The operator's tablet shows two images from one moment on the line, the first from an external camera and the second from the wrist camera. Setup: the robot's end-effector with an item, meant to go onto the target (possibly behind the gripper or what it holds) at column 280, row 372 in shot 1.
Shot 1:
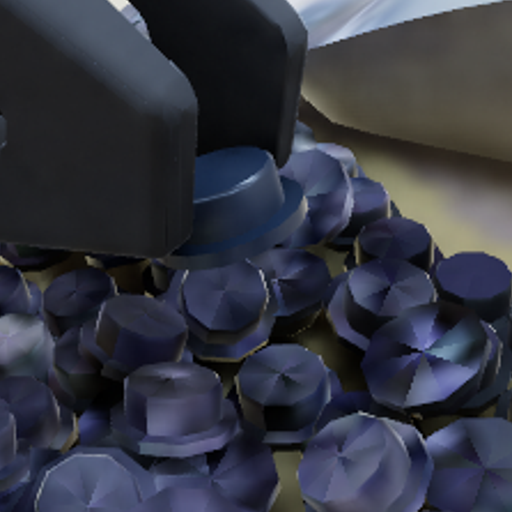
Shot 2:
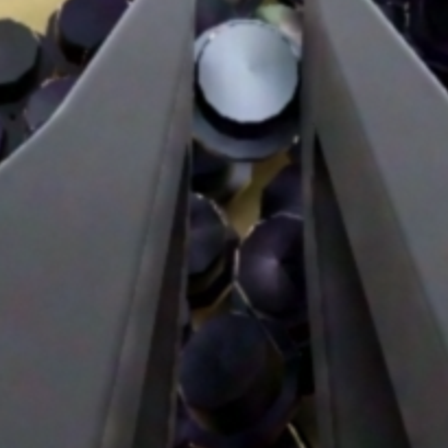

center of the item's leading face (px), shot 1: (230, 226)
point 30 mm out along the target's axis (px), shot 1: (245, 111)
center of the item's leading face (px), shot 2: (245, 91)
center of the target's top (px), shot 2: (181, 231)
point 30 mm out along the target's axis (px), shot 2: (187, 61)
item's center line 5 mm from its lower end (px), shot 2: (248, 71)
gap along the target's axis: 22.6 mm
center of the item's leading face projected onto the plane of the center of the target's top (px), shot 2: (234, 215)
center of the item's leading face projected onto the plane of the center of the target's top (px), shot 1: (263, 414)
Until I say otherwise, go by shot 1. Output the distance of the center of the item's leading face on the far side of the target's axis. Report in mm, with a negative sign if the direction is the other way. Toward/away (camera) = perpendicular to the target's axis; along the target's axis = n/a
-5.4
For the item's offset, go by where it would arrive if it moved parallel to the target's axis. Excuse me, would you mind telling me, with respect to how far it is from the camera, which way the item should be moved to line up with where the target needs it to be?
Farther from the camera
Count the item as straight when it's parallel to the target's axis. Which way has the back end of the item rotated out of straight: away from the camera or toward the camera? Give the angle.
Away from the camera, 9°
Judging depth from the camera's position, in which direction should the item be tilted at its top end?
Toward the camera's position
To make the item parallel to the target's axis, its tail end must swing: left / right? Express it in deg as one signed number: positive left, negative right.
-9
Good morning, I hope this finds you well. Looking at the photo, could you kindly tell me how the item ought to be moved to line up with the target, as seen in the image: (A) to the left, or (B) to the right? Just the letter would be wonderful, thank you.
B
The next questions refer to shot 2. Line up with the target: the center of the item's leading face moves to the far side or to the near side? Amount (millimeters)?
near side, 2.2 mm
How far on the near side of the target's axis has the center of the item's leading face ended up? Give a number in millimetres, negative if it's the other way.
-2.2
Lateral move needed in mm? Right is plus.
-5.5 mm
